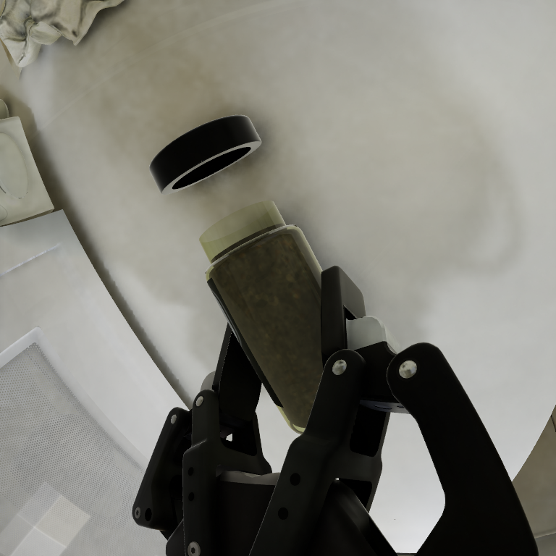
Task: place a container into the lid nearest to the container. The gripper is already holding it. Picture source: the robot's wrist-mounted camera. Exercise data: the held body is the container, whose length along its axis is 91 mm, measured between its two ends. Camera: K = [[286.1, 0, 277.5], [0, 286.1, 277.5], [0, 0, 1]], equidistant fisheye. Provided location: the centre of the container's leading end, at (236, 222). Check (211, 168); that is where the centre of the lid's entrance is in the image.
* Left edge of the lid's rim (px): (172, 189)
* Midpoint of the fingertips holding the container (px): (291, 302)
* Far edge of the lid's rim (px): (213, 173)
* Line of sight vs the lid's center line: 81 deg
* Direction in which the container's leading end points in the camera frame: [-0.46, -0.89, -0.03]
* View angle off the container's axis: 78 deg
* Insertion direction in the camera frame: [-0.44, -0.85, -0.29]
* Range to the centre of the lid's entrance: 11.7 cm
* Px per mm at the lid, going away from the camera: 0.4
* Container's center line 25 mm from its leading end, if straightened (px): (264, 274)
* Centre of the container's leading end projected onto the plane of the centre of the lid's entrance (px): (210, 170)

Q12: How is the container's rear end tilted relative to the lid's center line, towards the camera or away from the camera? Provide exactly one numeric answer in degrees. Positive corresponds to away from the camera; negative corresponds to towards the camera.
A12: -15

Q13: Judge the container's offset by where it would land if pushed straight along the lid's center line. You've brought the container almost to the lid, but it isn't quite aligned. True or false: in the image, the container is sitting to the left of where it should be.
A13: True

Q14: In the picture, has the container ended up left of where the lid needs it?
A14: Yes

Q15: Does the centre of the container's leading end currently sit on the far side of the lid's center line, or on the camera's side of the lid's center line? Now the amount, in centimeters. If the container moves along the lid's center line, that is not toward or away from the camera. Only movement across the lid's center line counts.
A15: Can't tell exactly from this view: somewhere between 0.4 cm to the camera's side and 0.8 cm to the far side. A closer look or another angle would help.
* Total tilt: 15 deg
